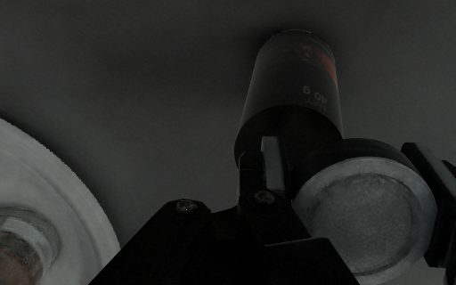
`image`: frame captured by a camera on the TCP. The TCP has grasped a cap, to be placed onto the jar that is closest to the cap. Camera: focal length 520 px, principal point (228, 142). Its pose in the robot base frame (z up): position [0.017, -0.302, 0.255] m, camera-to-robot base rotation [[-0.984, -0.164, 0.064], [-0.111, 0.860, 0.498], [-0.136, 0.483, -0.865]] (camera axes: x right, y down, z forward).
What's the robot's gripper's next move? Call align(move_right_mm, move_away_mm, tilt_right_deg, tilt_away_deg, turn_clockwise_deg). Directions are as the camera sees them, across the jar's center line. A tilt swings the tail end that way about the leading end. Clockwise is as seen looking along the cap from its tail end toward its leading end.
align(-19.2, 6.5, -9, 4, 0)

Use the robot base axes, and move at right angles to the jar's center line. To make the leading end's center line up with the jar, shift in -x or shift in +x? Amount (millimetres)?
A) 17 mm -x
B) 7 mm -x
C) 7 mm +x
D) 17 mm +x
D

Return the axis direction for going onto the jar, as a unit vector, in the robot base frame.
[0.00, 0.00, -1.00]

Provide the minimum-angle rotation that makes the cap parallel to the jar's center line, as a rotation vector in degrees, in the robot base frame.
[-6, 7, 0]

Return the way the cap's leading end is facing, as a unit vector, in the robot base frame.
[0.13, 0.10, -0.99]
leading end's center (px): (350, 202)
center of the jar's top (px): (289, 154)
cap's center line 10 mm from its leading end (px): (358, 221)
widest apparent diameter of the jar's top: 111 px
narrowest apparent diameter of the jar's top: 95 px
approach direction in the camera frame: [0.14, -0.48, 0.86]
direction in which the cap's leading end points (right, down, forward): [-0.01, -0.41, 0.91]
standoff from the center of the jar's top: 39 mm
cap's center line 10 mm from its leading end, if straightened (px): (353, 223)
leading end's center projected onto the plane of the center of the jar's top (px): (343, 138)
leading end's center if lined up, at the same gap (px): (284, 220)
